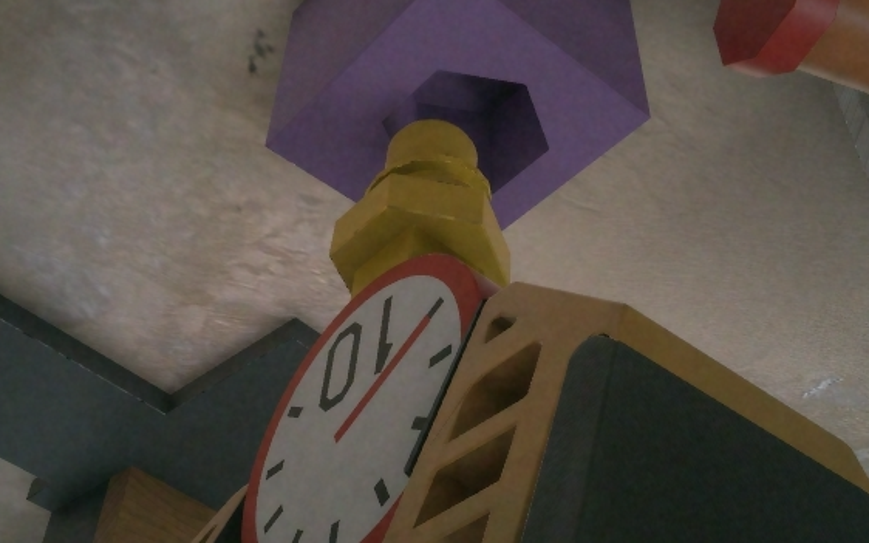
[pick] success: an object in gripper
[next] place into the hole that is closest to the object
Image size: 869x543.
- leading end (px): (433, 149)
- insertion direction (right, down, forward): [0.06, -0.71, 0.70]
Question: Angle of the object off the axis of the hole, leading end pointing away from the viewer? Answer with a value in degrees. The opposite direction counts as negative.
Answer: +1
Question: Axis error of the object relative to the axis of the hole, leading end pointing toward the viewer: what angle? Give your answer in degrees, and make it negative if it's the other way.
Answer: -1
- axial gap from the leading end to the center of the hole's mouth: 7.9 mm
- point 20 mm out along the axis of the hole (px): (465, 215)
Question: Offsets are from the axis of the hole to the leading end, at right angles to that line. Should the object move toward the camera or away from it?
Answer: away
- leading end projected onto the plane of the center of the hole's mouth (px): (434, 119)
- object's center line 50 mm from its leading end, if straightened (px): (422, 390)
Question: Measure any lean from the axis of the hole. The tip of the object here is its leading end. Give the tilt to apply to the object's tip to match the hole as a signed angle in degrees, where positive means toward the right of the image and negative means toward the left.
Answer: -2°
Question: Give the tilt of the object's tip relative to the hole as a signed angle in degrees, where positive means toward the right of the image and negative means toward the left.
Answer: +2°
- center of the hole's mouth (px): (466, 135)
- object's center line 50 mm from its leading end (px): (407, 383)
